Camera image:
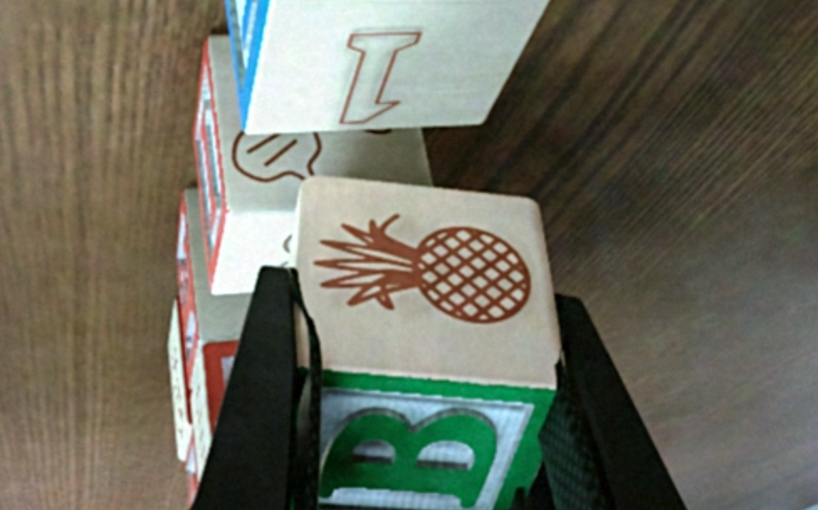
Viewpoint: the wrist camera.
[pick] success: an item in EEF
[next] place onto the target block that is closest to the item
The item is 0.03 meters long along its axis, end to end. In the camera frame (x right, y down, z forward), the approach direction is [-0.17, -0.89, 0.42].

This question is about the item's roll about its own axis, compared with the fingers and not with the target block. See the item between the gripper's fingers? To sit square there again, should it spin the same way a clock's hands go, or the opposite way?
It should spin the same way as a clock's hands, by 3.3°.
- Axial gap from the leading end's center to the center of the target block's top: 12 mm
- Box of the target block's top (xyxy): [209, 202, 439, 298]
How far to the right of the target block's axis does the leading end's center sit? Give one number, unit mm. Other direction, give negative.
11
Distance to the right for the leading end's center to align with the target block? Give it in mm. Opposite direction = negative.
-11
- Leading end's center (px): (403, 267)
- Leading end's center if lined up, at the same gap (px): (329, 326)
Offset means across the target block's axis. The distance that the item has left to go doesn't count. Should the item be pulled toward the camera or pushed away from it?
pushed
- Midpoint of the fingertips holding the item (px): (417, 324)
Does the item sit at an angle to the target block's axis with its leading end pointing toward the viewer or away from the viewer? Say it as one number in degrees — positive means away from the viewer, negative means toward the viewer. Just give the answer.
22.4
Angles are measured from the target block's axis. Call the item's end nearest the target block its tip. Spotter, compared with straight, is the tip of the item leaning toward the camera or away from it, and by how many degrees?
Away from the camera, 22.4°
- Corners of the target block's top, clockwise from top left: (225, 215), (439, 202), (394, 283), (209, 298)
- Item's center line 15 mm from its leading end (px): (406, 357)
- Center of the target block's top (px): (318, 252)
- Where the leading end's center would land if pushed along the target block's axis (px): (388, 188)
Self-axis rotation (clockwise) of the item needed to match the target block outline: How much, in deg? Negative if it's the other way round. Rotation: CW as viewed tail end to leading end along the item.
0.7
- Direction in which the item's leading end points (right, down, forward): [-0.03, -0.68, 0.74]
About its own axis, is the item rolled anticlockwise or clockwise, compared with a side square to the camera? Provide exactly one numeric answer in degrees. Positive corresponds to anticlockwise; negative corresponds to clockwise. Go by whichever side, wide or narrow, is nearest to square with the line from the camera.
-11.3
